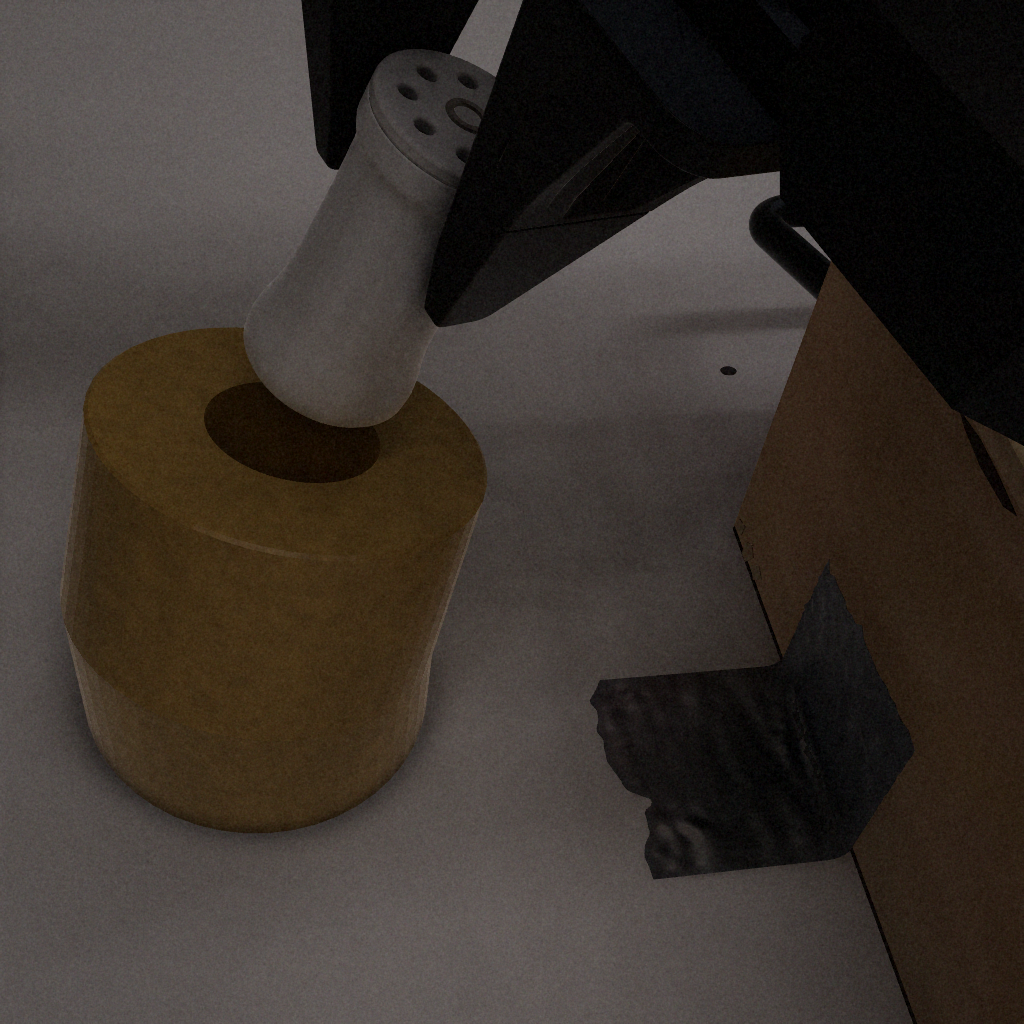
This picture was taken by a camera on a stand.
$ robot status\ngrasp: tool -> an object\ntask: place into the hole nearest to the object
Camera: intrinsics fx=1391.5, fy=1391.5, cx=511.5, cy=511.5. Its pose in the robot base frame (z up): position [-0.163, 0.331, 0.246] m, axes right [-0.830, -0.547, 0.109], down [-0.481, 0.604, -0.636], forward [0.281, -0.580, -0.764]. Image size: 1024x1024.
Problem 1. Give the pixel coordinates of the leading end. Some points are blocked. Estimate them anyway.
(325, 363)

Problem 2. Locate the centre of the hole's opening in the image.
(293, 430)

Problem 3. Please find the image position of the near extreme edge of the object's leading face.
(306, 422)

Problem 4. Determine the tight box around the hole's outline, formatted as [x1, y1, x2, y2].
[203, 381, 380, 483]

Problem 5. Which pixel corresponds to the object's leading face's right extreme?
(404, 396)

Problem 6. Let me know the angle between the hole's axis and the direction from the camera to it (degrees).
58°

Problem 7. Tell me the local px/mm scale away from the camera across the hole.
3.1

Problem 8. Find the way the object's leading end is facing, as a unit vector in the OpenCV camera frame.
[-0.46, 0.57, 0.68]

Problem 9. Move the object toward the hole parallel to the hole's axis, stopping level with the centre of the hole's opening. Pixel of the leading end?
(310, 425)

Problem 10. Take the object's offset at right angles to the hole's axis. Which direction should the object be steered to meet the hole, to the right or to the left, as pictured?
It should be steered to the left.

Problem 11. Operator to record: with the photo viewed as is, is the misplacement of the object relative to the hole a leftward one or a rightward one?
Rightward

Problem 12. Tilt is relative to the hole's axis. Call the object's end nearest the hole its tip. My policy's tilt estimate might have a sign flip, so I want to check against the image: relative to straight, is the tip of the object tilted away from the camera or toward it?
The tip is tilted away from the camera.

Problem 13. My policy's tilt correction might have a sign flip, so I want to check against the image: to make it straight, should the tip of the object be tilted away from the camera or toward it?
The tip should be tilted toward the camera.

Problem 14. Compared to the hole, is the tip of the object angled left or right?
Left.

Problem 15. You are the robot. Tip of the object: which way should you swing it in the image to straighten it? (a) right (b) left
a

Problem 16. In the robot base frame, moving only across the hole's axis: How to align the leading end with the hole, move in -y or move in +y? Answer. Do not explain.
+y

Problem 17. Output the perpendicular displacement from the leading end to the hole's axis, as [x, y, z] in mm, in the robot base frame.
[0.9, 3.5, 1.1]

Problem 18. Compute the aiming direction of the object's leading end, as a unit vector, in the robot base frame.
[0.30, 0.21, -0.93]

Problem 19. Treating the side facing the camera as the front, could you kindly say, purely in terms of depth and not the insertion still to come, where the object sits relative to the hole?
Behind it

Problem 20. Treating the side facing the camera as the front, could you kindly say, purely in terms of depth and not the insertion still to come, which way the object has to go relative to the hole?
Toward the front

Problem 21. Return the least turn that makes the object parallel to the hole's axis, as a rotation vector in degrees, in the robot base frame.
[5, 17, 5]
